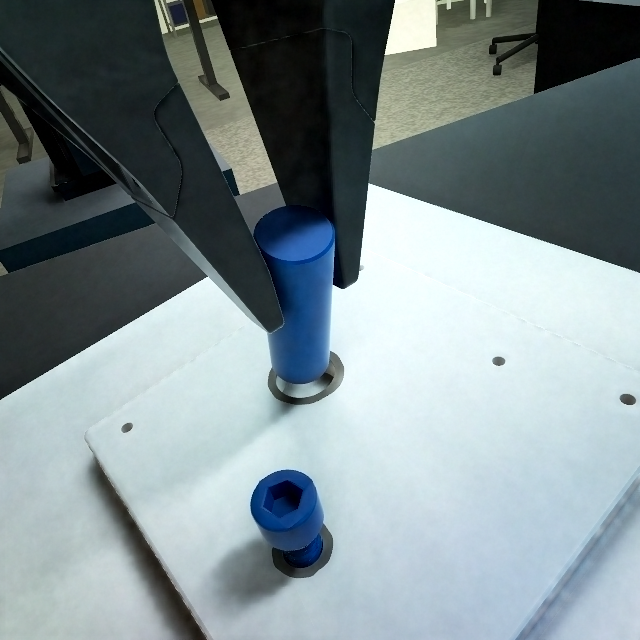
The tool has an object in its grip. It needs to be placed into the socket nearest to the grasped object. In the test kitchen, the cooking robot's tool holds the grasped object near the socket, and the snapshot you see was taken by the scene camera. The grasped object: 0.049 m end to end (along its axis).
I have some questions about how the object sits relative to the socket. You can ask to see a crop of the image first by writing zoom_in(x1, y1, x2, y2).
zoom_in(170, 140, 470, 440)
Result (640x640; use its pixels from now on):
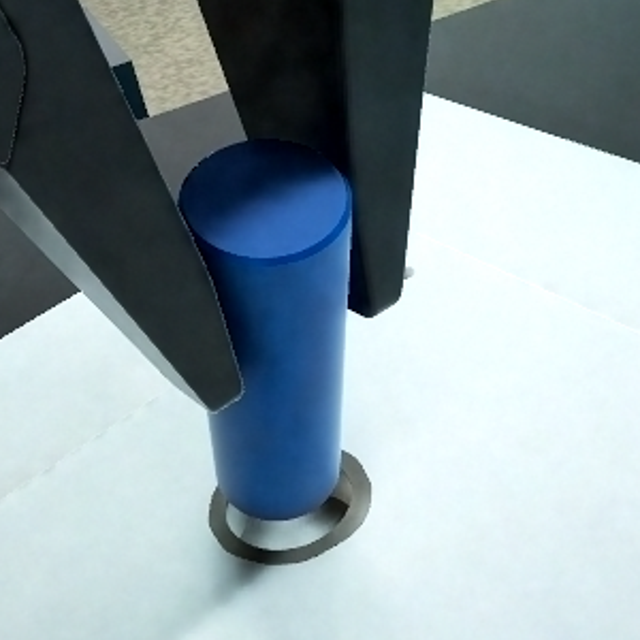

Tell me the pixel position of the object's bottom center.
[277, 467]

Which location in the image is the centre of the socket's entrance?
[288, 499]

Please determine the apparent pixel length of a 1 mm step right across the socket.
7.6

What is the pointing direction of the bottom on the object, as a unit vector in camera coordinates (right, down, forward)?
[-0.01, 0.56, 0.83]

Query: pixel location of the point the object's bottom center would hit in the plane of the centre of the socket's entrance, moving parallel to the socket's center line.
[286, 498]

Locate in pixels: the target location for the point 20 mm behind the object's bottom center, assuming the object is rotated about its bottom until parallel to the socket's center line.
[243, 348]

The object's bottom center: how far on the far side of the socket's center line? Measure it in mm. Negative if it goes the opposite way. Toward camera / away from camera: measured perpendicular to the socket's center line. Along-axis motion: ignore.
0.2

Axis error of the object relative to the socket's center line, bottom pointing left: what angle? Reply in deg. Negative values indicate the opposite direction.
7

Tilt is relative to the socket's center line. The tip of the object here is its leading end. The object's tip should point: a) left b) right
b

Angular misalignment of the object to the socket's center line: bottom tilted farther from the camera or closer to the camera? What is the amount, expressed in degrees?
17 deg farther

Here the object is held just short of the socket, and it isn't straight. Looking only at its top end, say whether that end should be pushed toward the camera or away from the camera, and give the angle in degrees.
Away from the camera, 17°
